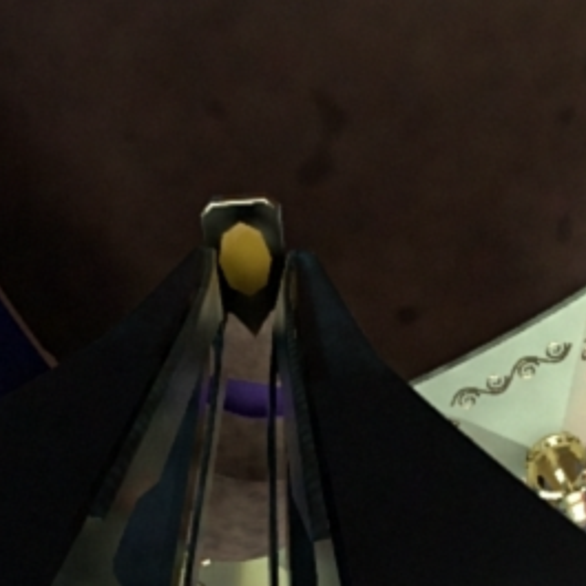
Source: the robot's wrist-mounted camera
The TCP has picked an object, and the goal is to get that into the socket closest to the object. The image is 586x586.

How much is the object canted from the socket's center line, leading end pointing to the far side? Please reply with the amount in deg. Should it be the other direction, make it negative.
-5

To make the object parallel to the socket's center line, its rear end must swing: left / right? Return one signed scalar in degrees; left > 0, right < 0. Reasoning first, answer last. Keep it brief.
Leading end at (255, 334)
20 mm back along its center line: (242, 227)
If it were straight, that would be at (280, 237)
The difference has a component of 39.2 px left
At about 6.67 px/mm, that's 39.2 / 6.67 = 5.9 mm
Its rear end leans asin(5.9 / 20) = 17° that way, so its leading end points right
Answer: -17

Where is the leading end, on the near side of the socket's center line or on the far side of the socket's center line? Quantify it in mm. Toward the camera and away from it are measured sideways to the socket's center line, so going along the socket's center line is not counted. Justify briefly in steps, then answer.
Leading end at (255, 334), socket at (249, 399)
Gap along the axis ≈ 24.5 mm
Pushed straight in, it lands at (232, 424)
Its miss has a component of 27.8 px to the near side
Scale that way ≈ 3.69 px/mm
Offset = 27.8 / 3.69 = 7.5 mm
Answer: 7.5 mm to the near side
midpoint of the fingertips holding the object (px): (247, 282)
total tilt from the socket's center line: 18°
